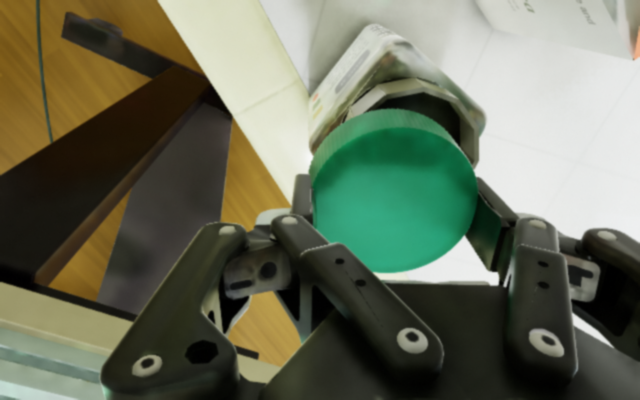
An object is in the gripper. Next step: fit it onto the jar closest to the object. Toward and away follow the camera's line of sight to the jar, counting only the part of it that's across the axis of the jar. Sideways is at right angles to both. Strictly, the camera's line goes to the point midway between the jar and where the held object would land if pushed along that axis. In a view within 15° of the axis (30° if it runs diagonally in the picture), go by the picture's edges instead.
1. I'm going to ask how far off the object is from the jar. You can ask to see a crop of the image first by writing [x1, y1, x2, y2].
[200, 0, 540, 340]
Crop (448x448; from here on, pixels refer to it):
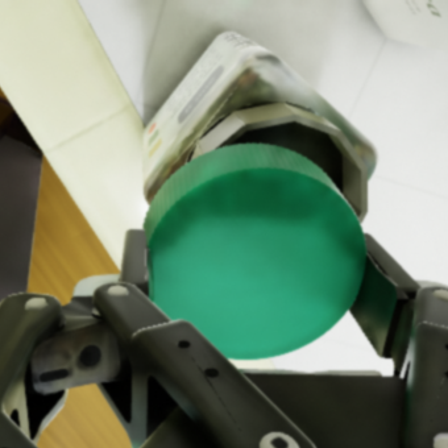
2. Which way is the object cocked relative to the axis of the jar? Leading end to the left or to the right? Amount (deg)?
1 deg right
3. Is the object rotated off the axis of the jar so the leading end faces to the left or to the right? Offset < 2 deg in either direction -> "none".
none
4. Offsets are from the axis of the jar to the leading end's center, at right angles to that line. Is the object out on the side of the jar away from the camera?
Yes
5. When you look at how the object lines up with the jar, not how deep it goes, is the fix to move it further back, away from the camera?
No
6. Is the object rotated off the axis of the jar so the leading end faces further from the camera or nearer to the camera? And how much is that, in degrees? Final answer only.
1 deg nearer
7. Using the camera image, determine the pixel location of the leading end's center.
[242, 242]
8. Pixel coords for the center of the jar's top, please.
[277, 208]
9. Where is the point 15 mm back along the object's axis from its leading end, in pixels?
[251, 265]
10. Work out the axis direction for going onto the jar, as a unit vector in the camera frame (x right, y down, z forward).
[-0.03, -0.47, 0.88]
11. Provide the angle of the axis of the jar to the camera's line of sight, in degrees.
27
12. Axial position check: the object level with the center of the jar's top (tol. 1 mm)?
no
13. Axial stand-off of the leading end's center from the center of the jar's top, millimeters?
4.7 mm
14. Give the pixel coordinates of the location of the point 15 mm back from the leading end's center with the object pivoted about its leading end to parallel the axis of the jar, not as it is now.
[251, 264]
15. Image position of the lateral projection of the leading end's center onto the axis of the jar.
[281, 214]
